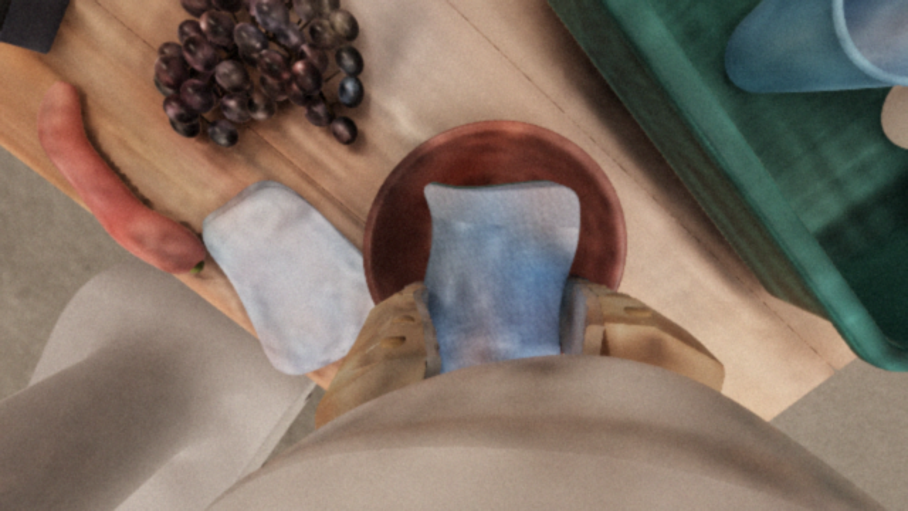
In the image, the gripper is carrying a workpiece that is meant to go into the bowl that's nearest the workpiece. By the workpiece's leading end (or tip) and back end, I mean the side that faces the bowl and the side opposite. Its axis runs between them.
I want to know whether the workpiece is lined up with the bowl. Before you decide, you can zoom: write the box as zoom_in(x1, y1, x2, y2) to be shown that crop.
zoom_in(320, 0, 770, 450)
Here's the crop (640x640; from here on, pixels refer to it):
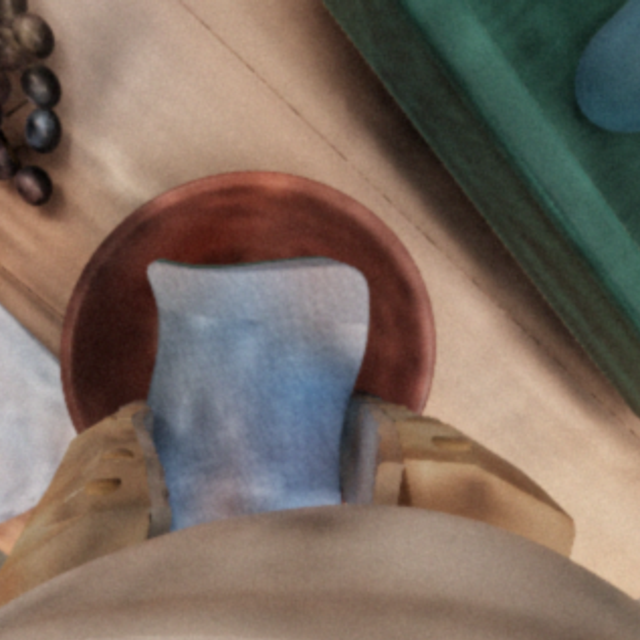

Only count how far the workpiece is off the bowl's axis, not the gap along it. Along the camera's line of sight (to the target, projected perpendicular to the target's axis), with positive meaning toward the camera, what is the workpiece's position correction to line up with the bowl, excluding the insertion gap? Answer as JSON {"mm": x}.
{"mm": 15}
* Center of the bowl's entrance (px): (240, 369)
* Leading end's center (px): (246, 412)
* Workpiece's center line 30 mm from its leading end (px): (248, 447)
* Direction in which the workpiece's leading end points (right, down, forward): [0.09, -0.29, 0.95]
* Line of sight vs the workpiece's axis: 23°
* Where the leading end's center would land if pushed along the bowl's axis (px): (245, 404)
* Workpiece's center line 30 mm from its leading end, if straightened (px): (250, 443)
